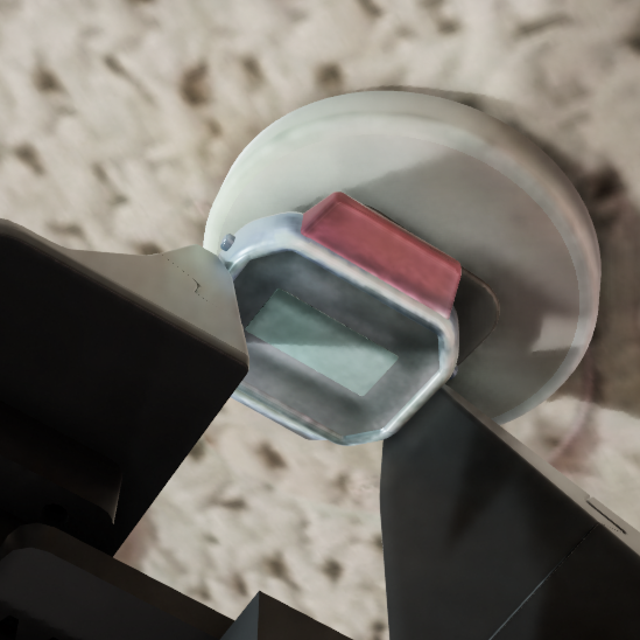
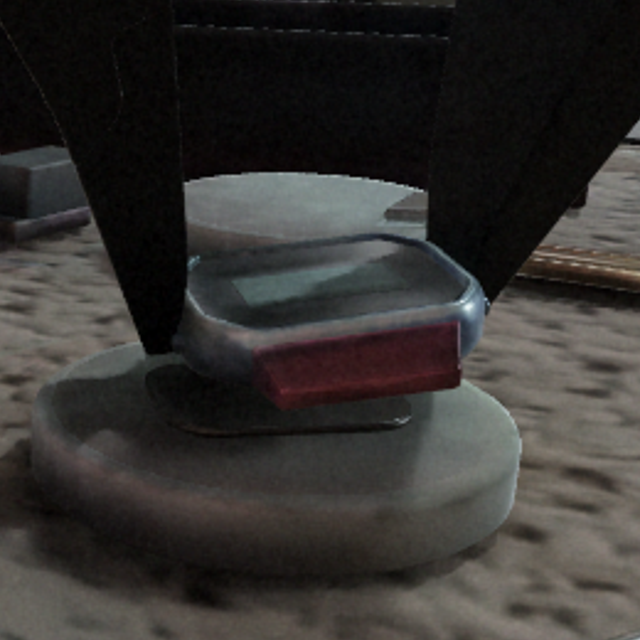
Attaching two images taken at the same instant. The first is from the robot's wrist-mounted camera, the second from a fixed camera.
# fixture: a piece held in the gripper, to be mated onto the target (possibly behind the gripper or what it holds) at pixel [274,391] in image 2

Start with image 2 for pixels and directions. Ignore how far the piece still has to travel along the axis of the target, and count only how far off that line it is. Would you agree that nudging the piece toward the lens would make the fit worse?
No
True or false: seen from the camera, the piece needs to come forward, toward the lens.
True
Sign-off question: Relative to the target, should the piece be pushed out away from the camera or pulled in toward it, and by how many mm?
In toward the camera, 6 mm
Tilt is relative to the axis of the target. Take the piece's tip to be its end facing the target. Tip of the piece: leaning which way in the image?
Right
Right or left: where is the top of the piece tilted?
left
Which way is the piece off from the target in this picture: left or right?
right
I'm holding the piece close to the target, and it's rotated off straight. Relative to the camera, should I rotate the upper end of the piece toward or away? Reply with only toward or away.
away
